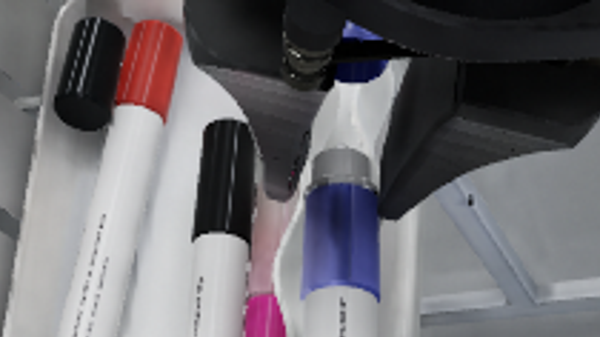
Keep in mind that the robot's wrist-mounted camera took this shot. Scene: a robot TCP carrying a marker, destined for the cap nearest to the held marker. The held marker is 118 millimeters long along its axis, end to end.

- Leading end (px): [341, 144]
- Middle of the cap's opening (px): [351, 61]
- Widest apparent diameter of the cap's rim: 63 px
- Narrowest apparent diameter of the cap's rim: 45 px
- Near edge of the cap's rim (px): [353, 37]
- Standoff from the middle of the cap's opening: 22 mm
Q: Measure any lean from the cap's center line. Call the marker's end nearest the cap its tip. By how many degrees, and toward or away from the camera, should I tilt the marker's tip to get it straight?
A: 7 degrees, away from the camera.
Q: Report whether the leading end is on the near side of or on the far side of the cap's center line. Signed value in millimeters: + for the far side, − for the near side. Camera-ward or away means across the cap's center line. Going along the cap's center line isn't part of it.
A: 3
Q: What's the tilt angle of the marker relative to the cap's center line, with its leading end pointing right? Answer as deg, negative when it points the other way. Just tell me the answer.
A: -5
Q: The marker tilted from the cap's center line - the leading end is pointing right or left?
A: Left
